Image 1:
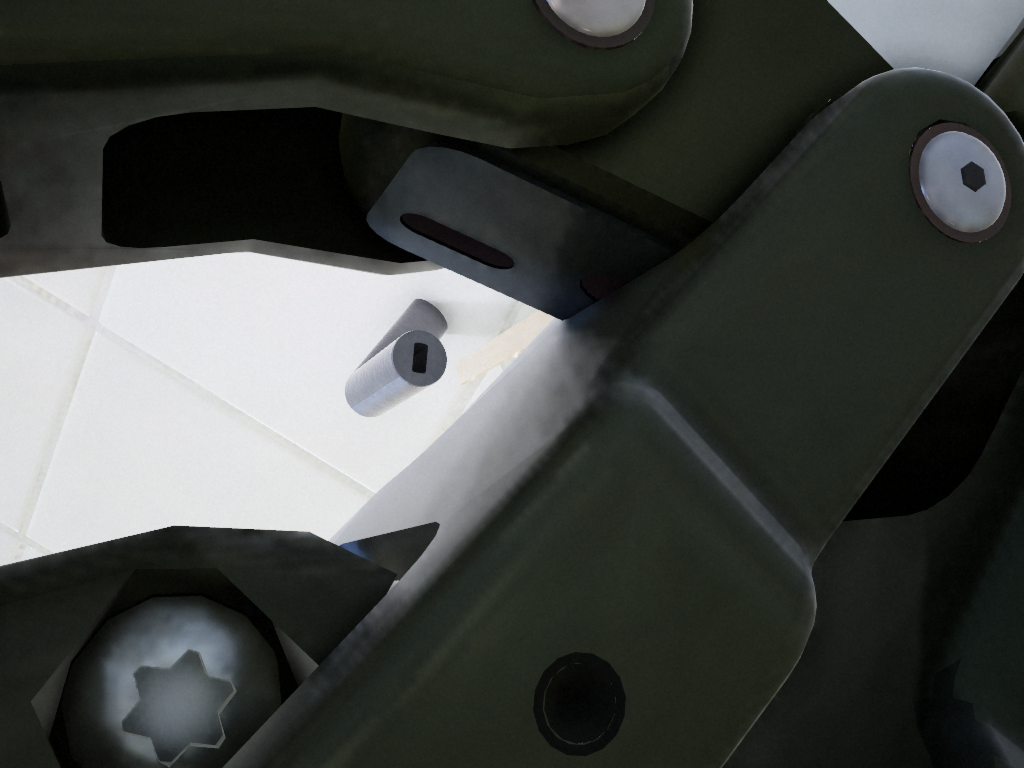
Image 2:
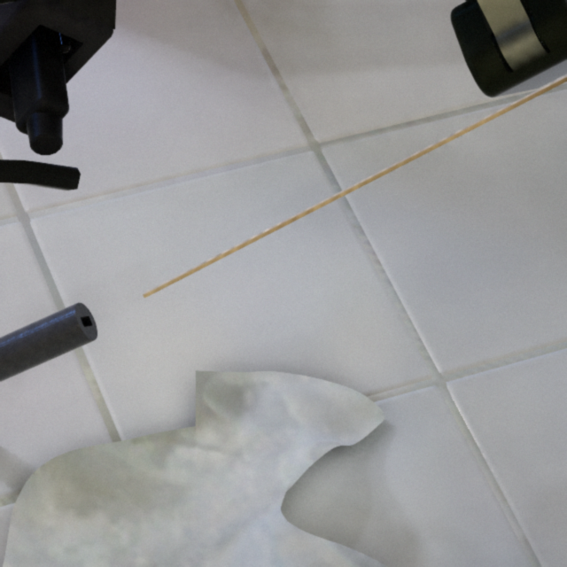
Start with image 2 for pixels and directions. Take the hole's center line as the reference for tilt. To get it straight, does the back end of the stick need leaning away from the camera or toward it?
Away from the camera
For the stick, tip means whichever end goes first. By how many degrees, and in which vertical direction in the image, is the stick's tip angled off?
3° down
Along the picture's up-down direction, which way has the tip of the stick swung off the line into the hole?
Downward
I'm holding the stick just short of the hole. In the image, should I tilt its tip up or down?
Up
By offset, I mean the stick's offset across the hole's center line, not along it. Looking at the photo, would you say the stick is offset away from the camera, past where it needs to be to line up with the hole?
No
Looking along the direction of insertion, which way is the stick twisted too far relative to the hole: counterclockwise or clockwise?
counterclockwise
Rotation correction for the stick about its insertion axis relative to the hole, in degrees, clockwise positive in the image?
+13
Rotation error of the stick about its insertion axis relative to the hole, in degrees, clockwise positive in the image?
-13
